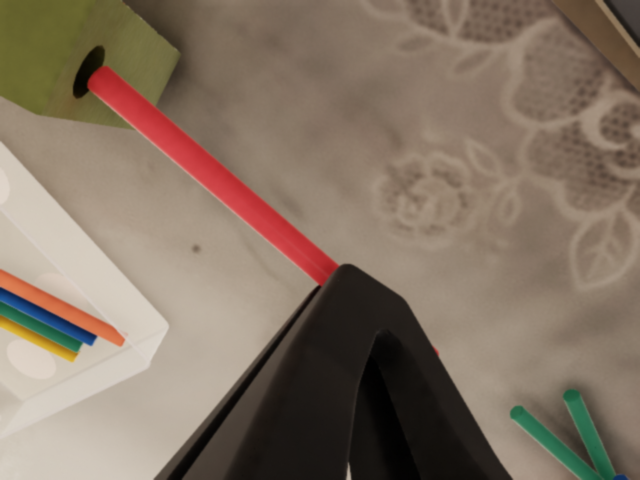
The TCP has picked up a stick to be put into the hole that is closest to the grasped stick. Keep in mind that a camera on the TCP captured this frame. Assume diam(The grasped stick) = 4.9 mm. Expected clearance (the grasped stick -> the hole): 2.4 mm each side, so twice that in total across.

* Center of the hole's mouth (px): (89, 72)
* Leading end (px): (95, 75)
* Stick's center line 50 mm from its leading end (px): (327, 273)
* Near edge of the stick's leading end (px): (91, 73)
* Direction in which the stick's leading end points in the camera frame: [-0.75, -0.65, -0.15]
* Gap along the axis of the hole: 1.3 mm
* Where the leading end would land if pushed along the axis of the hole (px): (88, 71)
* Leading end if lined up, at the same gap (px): (96, 76)
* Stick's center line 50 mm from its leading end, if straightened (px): (366, 221)
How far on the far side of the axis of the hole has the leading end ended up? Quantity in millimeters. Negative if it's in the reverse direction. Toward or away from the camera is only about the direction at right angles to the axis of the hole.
-0.4
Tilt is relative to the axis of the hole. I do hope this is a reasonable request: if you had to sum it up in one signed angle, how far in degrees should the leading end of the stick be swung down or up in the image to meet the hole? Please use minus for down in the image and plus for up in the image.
-13°
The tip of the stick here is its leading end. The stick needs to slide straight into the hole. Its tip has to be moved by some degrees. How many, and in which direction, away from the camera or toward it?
3 degrees, away from the camera.
